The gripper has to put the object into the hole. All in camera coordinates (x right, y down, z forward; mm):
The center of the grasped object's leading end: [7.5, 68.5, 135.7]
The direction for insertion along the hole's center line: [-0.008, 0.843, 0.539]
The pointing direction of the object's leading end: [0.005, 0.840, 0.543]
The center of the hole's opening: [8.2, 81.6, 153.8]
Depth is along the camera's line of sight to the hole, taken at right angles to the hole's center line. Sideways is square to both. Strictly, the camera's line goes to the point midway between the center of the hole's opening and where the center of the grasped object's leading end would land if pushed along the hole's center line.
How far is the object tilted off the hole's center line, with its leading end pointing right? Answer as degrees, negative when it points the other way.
1
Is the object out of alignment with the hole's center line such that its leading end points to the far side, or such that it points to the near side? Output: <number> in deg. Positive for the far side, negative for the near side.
0
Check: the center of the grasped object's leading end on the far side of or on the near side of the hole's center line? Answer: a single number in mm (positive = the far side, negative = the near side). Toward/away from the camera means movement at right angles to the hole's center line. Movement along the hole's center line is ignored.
-8.2
